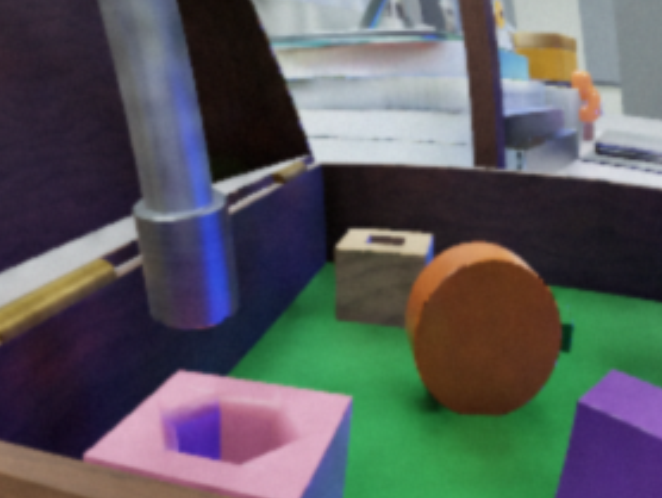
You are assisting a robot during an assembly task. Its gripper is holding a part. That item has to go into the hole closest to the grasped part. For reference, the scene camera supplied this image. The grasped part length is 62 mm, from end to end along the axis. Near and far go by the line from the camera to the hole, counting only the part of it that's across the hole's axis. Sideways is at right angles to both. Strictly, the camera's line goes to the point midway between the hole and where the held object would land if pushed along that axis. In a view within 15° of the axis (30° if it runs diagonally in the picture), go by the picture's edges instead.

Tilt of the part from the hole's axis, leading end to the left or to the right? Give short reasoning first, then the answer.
Leading end at (195, 307)
30 mm back along its center line: (153, 65)
If it were straight, that would be at (165, 62)
The difference has a component of 11.7 px to the left
At about 8.78 px/mm, that's 11.7 / 8.78 = 1.3 mm
Its rear end leans asin(1.3 / 30) = 2° that way, so its leading end points to the right
So: right

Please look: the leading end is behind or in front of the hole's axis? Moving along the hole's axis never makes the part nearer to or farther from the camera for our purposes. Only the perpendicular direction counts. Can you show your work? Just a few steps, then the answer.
Leading end at (195, 307), hole at (228, 424)
Gap along the axis ≈ 12.1 mm
Pushed straight in, it lands at (199, 396)
Its miss has a component of 28.3 px away from the viewer
Scale that way ≈ 3.59 px/mm
Offset = 28.3 / 3.59 = 7.9 mm
So: behind

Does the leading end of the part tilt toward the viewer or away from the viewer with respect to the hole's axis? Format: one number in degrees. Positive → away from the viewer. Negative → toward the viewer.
9

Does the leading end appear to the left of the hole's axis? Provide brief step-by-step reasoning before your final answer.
Leading end at (195, 307), hole at (228, 424)
Gap along the axis ≈ 12.1 mm
Pushed straight in, it lands at (199, 396)
Its miss has a component of 28.1 px to the left
Scale that way ≈ 7.77 px/mm
Offset = 28.1 / 7.77 = 3.6 mm
So: yes
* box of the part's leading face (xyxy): [150, 287, 239, 330]
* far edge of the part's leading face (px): (194, 288)
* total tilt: 9°
